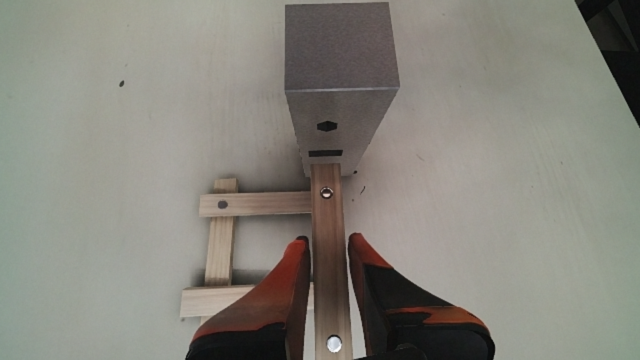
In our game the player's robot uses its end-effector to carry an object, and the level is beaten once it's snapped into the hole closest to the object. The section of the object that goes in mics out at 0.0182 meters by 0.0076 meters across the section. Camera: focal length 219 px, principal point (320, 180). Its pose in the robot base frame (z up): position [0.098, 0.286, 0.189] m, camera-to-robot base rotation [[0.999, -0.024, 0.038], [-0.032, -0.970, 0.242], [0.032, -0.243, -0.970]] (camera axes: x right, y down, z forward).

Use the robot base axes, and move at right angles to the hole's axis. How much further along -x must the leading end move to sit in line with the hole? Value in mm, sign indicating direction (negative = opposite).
-0.7
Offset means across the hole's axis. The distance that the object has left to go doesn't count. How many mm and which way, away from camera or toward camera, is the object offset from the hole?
3.3 mm toward the camera.
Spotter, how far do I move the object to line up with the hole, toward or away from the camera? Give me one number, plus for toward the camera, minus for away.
-3.3 mm
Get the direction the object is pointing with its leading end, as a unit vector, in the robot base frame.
[-0.01, 1.00, -0.03]
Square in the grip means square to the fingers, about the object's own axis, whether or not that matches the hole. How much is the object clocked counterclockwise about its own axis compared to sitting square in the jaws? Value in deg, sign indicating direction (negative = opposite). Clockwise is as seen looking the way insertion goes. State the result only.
-2
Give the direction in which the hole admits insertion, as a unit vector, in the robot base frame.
[0.00, 1.00, 0.00]
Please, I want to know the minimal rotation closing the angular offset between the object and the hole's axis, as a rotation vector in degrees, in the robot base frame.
[2, 0, 0]
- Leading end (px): (325, 165)
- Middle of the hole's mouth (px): (325, 153)
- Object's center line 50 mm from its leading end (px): (329, 250)
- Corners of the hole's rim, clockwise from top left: (307, 150), (343, 149), (341, 155), (308, 156)
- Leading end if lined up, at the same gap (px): (325, 167)
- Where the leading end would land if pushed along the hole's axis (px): (324, 151)
